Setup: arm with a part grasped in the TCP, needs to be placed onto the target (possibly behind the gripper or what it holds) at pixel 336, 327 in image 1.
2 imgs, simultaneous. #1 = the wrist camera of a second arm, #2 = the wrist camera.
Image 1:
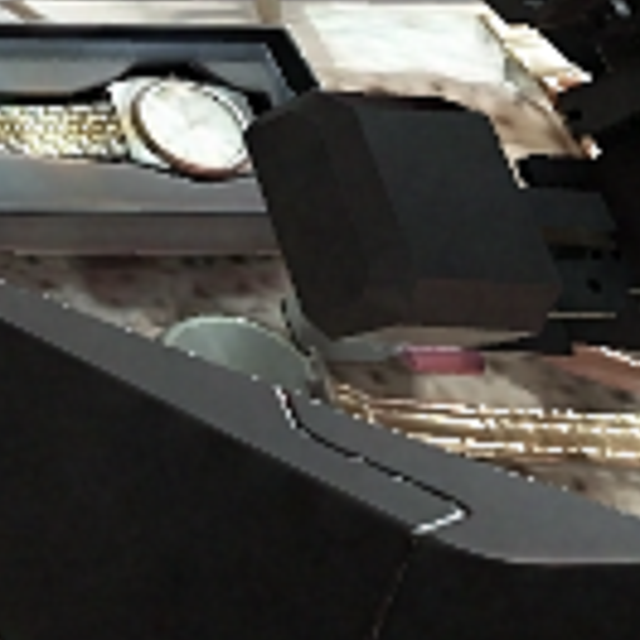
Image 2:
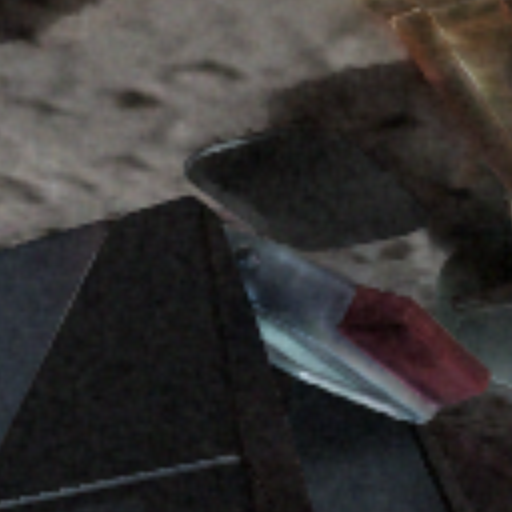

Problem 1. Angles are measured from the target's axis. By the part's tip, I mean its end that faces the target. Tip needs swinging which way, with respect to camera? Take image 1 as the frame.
Away from the camera.
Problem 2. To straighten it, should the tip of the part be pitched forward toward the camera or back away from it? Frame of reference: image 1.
The tip should be pitched back away from the camera.
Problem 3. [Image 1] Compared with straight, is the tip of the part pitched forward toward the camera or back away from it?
The tip is pitched forward toward the camera.
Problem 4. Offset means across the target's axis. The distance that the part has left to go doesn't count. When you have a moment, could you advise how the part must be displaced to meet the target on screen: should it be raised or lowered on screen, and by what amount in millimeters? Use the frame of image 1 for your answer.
Raised, 6 mm
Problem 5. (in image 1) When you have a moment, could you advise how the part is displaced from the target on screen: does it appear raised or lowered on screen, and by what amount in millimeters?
Lowered, 6 mm
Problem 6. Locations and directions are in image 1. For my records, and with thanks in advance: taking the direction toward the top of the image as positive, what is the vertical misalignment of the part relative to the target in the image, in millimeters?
-6 mm
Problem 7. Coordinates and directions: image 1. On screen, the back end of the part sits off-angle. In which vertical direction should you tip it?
Down
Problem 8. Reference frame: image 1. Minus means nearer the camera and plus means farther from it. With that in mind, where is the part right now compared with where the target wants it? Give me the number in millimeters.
+4 mm
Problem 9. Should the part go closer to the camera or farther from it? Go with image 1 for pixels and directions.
Closer
